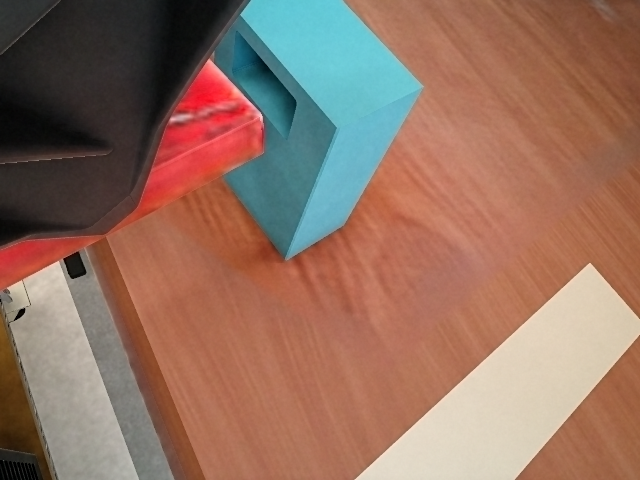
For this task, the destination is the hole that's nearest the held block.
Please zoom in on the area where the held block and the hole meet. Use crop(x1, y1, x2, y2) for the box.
crop(130, 0, 350, 220)
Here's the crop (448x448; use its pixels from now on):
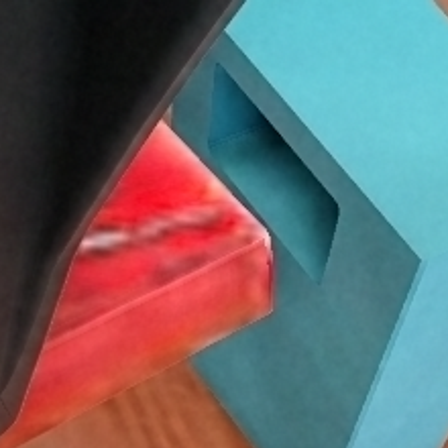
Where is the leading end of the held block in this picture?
(218, 212)
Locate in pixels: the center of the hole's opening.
(269, 176)
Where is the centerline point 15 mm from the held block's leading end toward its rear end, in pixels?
(121, 258)
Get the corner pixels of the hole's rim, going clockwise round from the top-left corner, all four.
(215, 58), (341, 207), (320, 288), (207, 151)
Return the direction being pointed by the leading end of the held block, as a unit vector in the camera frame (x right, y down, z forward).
[0.78, -0.50, 0.37]
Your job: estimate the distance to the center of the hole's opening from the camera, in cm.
14.3 cm
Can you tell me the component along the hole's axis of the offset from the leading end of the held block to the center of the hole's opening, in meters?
0.0089
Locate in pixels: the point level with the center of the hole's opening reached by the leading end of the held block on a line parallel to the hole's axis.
(271, 190)
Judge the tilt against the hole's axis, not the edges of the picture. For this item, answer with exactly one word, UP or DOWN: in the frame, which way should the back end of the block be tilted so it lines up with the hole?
UP
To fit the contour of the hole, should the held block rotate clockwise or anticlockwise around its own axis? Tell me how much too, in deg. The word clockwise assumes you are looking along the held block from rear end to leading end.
8 degrees clockwise
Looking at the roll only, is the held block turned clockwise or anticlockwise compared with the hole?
anticlockwise
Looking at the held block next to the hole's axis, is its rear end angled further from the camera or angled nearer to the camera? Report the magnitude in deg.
3 degrees further
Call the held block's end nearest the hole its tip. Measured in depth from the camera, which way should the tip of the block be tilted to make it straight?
Away from the camera
